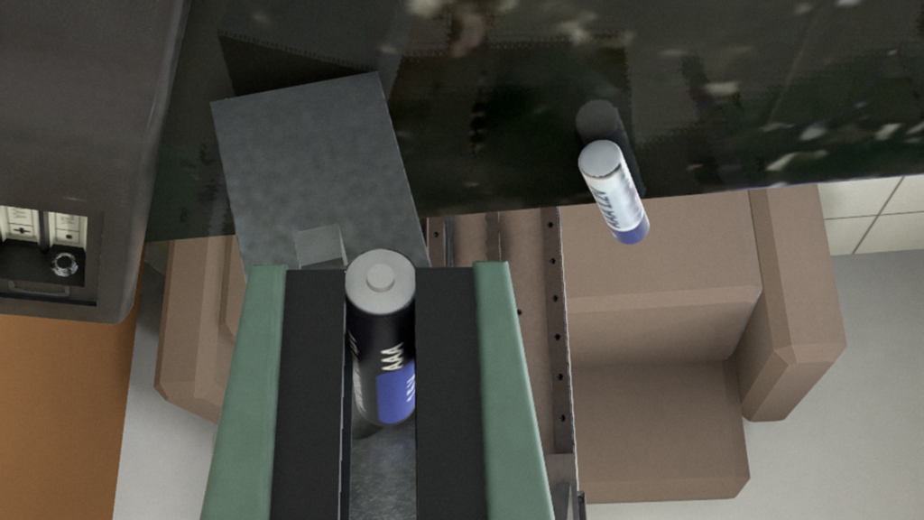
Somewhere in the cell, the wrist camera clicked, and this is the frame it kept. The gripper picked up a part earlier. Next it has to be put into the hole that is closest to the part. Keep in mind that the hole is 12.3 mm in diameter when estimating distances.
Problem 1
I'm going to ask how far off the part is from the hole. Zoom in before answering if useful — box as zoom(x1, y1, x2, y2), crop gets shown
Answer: zoom(280, 270, 490, 480)
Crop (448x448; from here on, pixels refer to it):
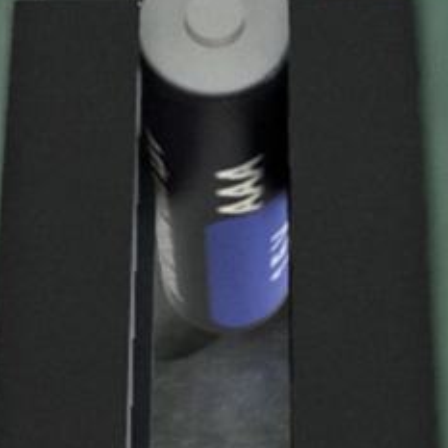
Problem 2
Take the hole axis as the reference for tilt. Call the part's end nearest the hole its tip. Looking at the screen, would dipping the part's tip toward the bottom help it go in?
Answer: No
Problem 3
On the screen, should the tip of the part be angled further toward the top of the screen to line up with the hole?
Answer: Yes
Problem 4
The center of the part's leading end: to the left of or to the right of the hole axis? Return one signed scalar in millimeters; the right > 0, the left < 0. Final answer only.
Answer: 5.3
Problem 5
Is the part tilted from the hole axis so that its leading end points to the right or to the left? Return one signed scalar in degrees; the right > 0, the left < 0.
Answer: 1
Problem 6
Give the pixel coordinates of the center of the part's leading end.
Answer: (227, 276)
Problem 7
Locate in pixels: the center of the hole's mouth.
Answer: (162, 285)
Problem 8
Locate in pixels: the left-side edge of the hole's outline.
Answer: (86, 284)
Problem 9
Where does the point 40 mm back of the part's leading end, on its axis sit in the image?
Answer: (216, 46)
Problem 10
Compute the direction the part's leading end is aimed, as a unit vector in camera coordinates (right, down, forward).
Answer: [-0.06, 0.49, 0.87]
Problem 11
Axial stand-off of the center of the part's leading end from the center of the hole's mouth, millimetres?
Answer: Can't tell exactly when looking along the axis: about 0 to 7 mm. A side view would help.
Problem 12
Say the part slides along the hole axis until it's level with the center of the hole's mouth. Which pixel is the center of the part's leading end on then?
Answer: (227, 284)
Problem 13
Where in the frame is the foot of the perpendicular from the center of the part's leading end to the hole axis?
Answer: (161, 277)
